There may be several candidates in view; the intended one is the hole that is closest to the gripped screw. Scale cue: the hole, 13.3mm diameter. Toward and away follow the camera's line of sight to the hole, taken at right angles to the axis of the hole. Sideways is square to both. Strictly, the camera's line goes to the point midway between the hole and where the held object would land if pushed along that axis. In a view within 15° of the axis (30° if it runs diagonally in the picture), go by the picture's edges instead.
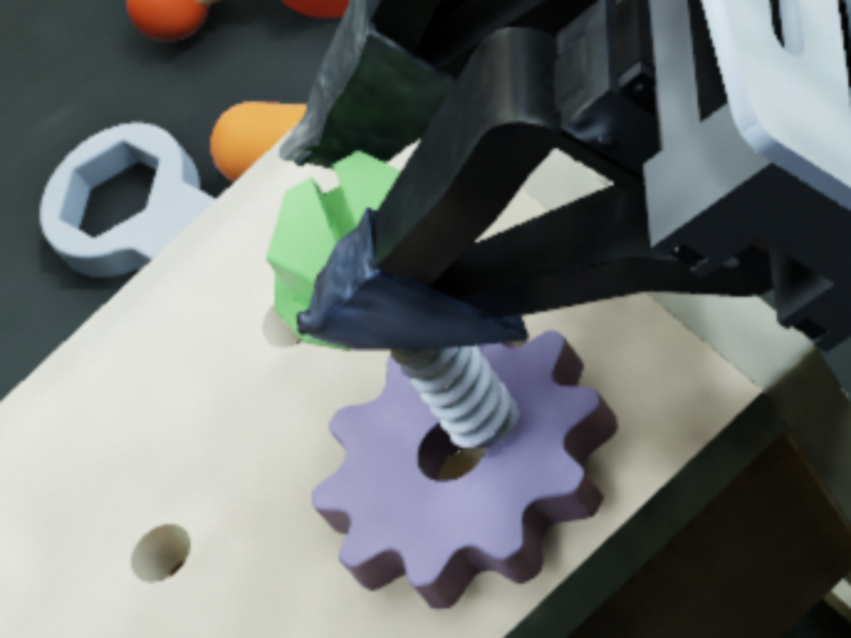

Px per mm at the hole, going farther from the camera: 4.4

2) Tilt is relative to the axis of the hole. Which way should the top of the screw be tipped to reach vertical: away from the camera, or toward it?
toward

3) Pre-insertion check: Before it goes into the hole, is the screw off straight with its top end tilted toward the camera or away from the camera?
Its top end is tilted 1.9° away from the camera.
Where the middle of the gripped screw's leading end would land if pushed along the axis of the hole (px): (491, 425)
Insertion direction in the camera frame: [0.46, 0.54, 0.71]
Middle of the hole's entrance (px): (452, 447)

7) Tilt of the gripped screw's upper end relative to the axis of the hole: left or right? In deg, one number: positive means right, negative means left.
+2.4
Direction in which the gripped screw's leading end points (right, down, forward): [0.44, 0.58, 0.68]
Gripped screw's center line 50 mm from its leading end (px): (366, 248)
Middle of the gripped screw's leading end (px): (490, 423)
